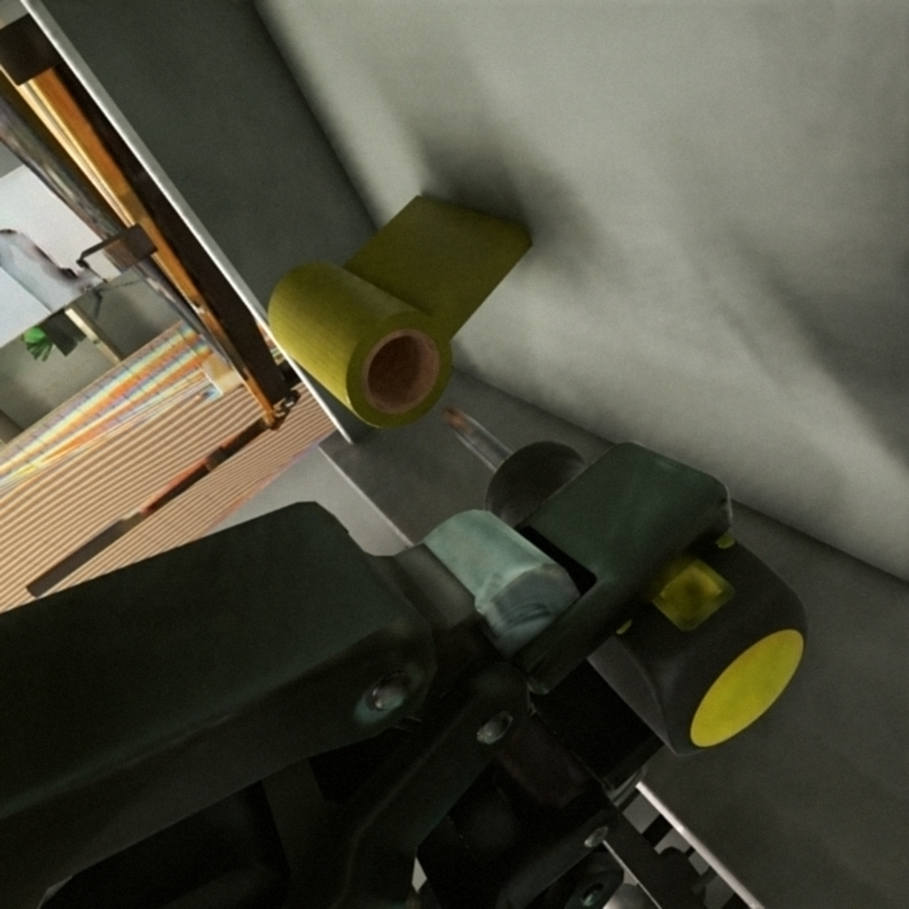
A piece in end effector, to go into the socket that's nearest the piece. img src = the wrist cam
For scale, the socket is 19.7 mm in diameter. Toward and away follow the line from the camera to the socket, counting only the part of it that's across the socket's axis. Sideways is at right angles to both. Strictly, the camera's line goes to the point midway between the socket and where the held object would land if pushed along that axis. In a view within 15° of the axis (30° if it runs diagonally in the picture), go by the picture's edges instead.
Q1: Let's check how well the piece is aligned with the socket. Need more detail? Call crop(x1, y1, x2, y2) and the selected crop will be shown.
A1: crop(330, 310, 640, 620)
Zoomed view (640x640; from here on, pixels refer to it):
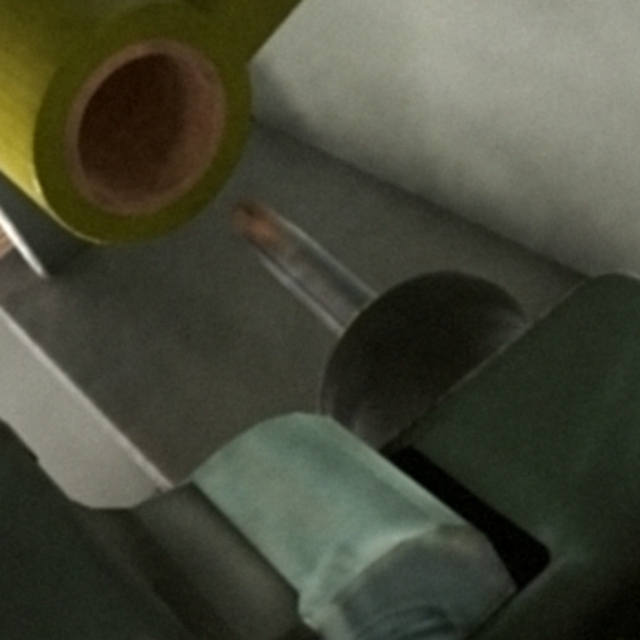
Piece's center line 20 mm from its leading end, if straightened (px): (327, 271)
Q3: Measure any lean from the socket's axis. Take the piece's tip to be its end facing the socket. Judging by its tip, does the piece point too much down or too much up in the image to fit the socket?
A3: up
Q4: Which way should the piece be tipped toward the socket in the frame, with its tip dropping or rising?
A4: dropping
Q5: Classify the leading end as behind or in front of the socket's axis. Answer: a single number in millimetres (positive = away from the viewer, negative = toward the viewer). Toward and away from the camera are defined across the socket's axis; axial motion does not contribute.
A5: 11.6
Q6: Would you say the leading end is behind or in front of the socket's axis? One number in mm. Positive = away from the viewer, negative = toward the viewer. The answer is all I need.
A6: 11.6
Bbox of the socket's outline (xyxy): [77, 53, 213, 201]
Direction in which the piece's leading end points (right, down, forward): [-0.45, -0.46, 0.76]
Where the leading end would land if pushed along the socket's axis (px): (200, 179)
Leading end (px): (234, 204)
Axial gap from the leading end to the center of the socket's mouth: 8.4 mm
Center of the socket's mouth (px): (147, 129)
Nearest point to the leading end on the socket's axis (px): (182, 154)
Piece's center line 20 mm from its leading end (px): (310, 274)
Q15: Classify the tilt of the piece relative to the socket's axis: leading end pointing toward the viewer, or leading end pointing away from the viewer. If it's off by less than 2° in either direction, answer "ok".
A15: Away
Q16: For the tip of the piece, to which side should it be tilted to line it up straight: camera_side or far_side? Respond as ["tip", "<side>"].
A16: ["tip", "camera_side"]
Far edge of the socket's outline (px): (197, 165)
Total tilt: 7°
